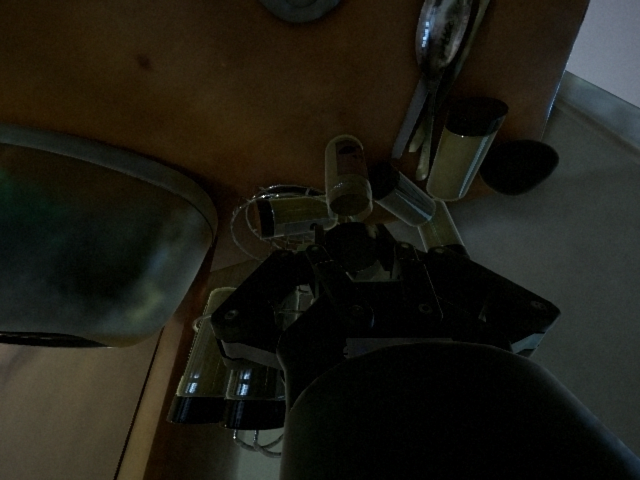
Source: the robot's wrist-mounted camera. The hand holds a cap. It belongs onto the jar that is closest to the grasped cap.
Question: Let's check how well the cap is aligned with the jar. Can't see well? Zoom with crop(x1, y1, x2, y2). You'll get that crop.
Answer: crop(300, 160, 420, 280)
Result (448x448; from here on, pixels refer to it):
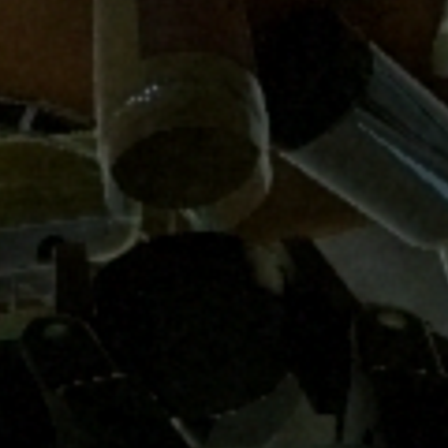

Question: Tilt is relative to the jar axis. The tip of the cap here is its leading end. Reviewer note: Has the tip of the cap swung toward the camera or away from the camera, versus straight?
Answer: The tip has swung 9.7° away from the camera.

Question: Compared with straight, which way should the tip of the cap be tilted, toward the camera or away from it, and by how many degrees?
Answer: Toward the camera, 9.7°

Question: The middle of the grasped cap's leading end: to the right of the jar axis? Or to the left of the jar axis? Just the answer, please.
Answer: Left

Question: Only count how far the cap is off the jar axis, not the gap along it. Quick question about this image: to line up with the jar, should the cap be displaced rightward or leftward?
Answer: It should be displaced rightward.

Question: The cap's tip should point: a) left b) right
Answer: b

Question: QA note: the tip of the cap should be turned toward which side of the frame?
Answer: Right

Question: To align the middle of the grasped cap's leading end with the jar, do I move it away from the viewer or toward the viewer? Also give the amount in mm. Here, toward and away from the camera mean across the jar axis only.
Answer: Away, 1.9 mm

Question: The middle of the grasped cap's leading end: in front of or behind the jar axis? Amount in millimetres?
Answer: In front, 1.9 mm
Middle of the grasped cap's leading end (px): (185, 308)
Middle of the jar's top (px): (183, 160)
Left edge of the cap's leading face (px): (84, 322)
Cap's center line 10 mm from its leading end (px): (191, 343)
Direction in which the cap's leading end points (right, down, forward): [-0.02, -0.71, 0.70]
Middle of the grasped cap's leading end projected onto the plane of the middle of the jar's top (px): (171, 156)
